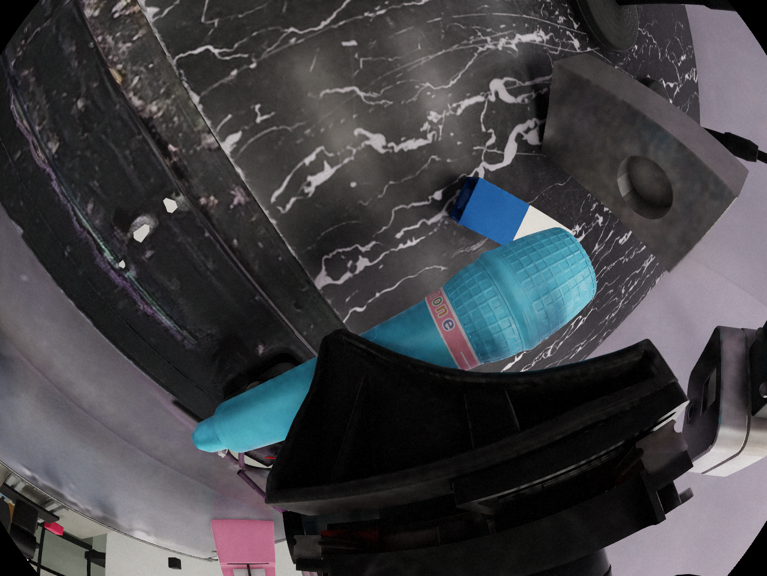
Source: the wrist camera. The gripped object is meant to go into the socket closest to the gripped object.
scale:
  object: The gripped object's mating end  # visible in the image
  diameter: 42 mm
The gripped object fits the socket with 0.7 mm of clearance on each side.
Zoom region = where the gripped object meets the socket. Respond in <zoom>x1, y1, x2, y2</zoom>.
<zoom>327, 60, 767, 500</zoom>
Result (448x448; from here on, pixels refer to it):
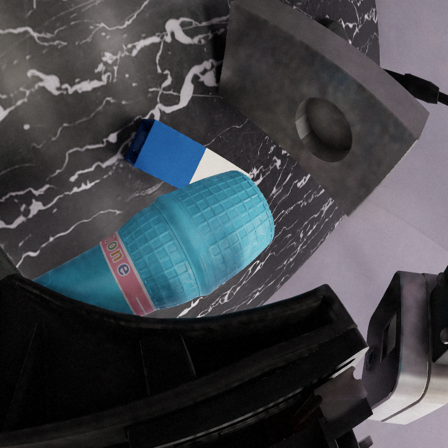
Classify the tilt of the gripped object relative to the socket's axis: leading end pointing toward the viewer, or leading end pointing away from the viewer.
toward
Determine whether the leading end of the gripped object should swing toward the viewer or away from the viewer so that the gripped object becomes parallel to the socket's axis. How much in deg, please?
away, 11°
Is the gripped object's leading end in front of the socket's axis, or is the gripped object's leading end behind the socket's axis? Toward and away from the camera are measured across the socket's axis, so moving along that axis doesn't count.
in front
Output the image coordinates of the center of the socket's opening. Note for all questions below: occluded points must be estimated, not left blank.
(322, 130)
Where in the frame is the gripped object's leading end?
(253, 205)
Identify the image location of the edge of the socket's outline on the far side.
(305, 146)
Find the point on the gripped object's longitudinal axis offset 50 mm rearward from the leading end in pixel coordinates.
(156, 260)
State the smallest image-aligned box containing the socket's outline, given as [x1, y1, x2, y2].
[295, 97, 351, 162]
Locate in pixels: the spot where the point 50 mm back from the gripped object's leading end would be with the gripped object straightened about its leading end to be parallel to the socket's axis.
(167, 271)
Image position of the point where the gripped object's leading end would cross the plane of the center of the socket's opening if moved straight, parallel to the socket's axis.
(340, 125)
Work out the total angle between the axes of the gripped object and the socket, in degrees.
13°
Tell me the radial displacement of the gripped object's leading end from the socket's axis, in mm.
15.1 mm
